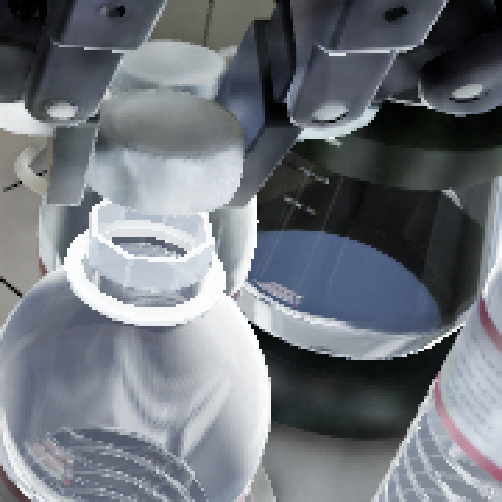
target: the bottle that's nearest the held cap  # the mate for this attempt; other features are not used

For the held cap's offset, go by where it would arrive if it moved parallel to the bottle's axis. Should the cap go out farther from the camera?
No

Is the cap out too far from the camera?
Yes

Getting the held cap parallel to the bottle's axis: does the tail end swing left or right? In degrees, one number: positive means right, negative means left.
0

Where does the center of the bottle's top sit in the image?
(151, 223)

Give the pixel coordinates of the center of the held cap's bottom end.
(158, 173)

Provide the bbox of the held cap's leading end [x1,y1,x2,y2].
[81, 135, 238, 217]

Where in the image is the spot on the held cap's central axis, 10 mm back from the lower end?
(165, 127)

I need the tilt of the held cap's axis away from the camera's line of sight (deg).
59

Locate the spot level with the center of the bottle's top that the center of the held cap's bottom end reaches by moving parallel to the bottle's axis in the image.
(153, 203)

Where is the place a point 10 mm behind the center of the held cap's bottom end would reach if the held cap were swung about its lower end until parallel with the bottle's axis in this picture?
(165, 128)

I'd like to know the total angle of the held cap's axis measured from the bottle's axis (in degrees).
1
